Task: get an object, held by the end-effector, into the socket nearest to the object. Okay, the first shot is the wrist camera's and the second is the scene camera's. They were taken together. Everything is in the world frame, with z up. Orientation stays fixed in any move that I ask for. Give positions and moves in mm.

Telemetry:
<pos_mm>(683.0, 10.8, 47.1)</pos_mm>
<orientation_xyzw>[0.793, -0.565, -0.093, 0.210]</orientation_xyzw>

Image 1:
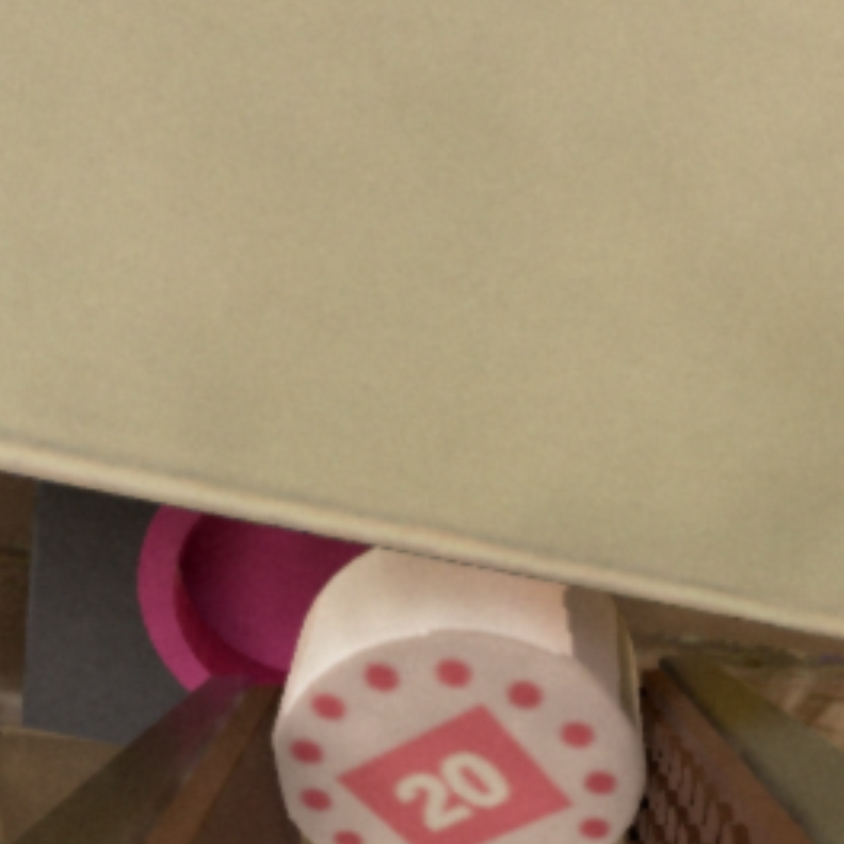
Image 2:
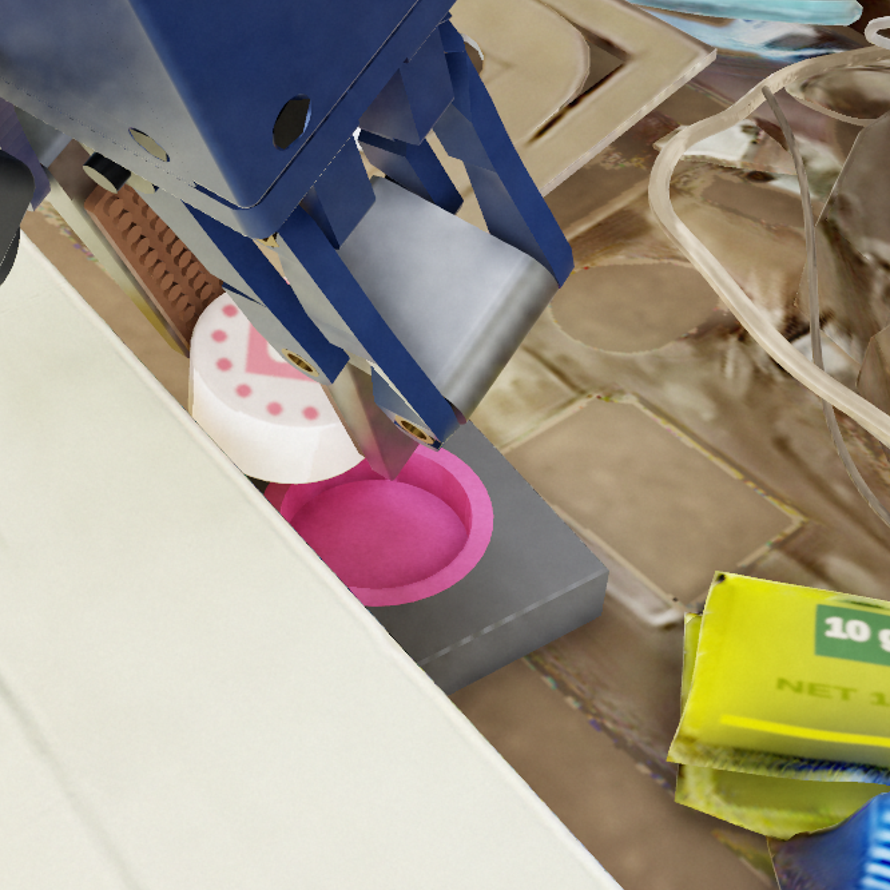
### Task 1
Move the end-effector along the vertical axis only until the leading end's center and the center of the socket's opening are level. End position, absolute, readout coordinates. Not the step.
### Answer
(683.0, 10.8, 21.3)
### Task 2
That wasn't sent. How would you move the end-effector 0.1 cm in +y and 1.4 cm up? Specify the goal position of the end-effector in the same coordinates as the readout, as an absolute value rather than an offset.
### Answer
(683.0, 11.8, 61.1)
